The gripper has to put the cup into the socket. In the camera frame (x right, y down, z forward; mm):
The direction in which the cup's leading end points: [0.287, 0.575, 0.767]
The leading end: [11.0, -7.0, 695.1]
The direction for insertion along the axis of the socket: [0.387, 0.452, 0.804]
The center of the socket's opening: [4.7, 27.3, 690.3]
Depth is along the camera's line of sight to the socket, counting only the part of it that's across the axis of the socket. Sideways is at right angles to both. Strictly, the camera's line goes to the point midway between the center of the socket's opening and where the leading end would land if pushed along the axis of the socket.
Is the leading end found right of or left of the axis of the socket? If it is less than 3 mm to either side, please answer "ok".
Right
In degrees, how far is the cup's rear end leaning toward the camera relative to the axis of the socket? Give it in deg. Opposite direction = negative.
-3
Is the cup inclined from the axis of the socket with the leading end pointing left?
Yes
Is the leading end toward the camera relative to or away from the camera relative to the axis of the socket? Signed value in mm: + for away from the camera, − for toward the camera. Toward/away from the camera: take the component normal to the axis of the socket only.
+20.4
